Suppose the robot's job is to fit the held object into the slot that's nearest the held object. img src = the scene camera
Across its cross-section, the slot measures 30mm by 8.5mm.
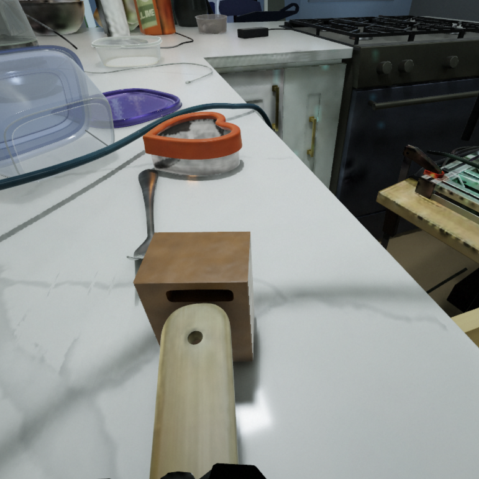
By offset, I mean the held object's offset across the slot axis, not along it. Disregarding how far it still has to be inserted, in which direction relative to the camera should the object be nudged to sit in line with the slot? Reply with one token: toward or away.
toward
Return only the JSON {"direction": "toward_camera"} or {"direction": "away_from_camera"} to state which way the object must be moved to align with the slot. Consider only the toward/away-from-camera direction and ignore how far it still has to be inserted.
{"direction": "toward_camera"}
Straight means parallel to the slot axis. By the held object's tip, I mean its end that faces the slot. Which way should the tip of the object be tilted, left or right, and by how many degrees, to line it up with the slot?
Right, 8 degrees
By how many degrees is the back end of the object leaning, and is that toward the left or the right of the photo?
8°, toward the right.
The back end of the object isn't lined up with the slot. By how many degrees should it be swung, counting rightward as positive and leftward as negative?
-8°
